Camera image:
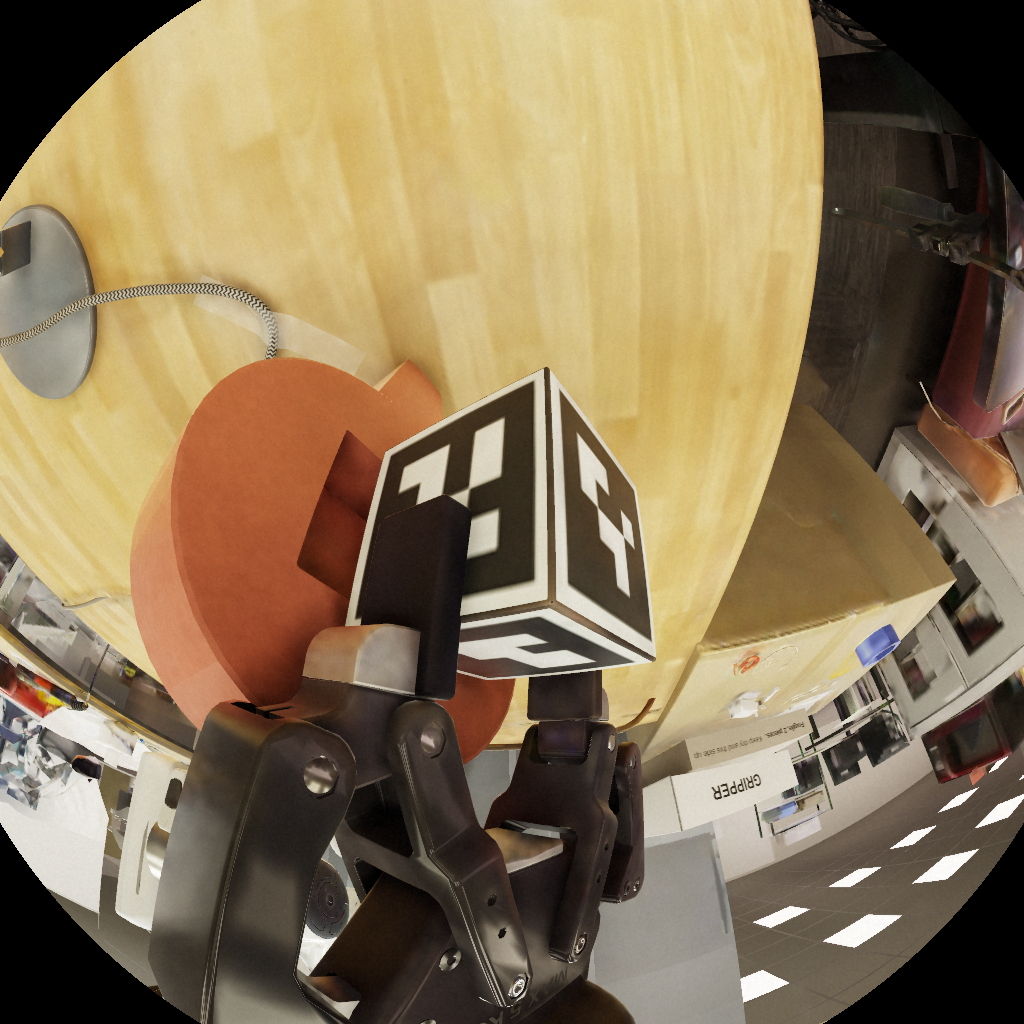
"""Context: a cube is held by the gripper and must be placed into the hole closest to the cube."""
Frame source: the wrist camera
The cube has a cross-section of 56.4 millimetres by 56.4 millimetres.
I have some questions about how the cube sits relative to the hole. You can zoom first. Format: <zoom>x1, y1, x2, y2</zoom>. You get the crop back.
<zoom>160, 330, 670, 840</zoom>
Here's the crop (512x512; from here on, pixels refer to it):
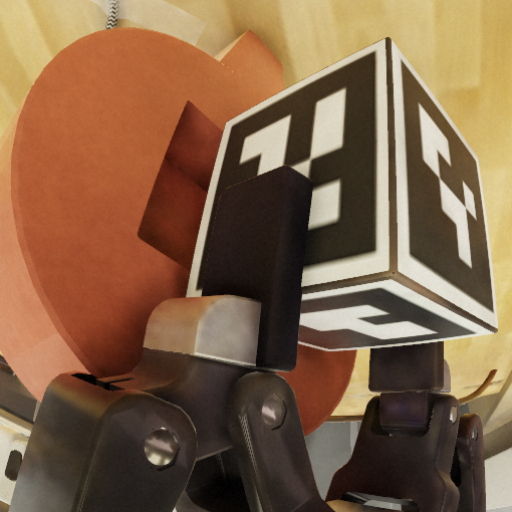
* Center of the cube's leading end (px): (276, 243)
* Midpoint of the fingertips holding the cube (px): (352, 226)
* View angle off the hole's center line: 54°
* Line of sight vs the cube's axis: 48°
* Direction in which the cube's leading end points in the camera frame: [-0.82, 0.28, 0.50]
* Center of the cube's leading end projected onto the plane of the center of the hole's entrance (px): (256, 253)
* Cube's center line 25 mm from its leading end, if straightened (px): (344, 209)
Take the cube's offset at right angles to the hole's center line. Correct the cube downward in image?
No
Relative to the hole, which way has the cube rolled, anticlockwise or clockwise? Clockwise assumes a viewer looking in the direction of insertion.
Anticlockwise
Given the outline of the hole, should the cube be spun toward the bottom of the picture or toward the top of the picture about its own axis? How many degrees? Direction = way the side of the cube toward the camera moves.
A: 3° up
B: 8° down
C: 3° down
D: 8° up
D
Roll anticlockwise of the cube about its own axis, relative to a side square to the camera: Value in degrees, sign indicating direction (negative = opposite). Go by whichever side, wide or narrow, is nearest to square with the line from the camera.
-32
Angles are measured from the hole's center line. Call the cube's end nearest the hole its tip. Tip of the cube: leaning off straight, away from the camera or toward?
Away
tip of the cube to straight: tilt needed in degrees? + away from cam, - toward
-11°
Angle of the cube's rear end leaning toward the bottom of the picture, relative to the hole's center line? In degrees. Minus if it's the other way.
8
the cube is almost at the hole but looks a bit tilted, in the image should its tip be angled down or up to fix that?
its tip should be angled down.
